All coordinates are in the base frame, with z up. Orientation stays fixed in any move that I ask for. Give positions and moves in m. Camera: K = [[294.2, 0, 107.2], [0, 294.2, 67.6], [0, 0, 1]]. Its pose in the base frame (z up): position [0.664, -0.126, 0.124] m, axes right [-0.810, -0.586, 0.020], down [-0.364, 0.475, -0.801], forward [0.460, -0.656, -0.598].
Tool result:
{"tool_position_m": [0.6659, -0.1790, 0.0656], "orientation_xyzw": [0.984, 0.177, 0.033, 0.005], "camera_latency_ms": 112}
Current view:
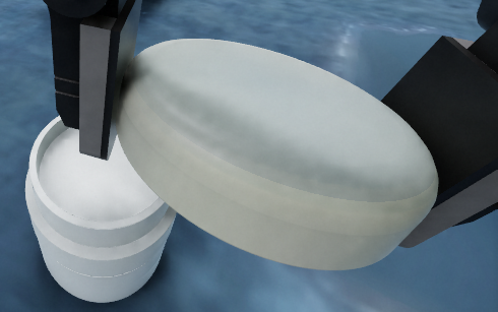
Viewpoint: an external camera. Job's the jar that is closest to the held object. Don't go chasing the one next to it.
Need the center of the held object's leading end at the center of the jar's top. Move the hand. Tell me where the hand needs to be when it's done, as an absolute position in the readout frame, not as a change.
[0.6975, -0.1721, 0.0424]
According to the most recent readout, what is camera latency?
112 ms
